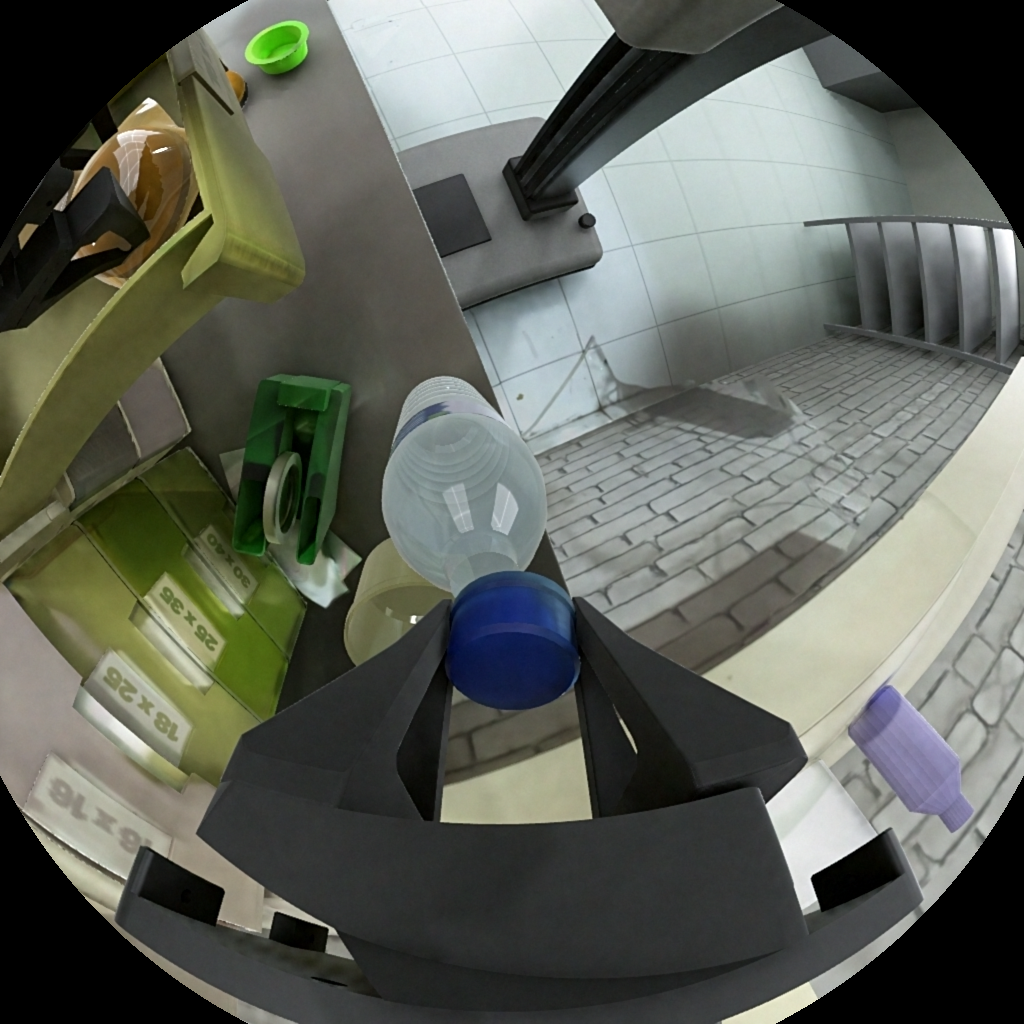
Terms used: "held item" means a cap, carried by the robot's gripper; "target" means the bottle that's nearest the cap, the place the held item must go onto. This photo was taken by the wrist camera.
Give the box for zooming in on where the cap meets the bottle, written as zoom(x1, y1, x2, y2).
zoom(370, 420, 670, 720)
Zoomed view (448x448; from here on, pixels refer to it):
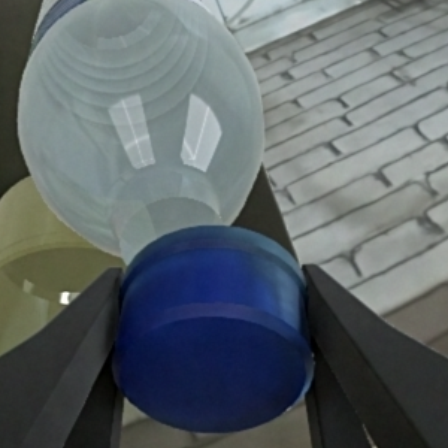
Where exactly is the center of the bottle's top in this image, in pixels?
[173, 243]
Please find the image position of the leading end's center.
[213, 300]
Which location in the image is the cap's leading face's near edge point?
[193, 226]
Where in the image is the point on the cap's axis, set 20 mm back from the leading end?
[212, 381]
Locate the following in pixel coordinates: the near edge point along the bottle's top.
[160, 199]
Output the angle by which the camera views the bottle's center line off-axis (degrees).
36.5°
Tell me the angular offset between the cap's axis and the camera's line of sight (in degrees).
42.5°
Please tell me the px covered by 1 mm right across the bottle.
4.1
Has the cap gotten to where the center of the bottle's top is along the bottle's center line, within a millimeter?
no
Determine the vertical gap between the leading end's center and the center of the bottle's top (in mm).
33.4 mm
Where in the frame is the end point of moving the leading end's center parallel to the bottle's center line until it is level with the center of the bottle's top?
[183, 208]
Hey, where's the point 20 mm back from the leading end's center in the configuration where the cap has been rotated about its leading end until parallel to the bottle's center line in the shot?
[239, 378]
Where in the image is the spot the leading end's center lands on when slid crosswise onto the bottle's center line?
[200, 338]
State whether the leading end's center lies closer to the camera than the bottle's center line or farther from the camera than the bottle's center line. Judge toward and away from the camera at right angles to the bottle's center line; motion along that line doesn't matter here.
closer
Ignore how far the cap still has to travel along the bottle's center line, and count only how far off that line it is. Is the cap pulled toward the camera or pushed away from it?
pulled
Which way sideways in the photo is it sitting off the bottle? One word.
right
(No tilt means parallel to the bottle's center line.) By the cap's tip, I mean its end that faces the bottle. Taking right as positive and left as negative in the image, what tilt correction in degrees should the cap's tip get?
-12.7°
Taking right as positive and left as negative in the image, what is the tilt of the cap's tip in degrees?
12.7°
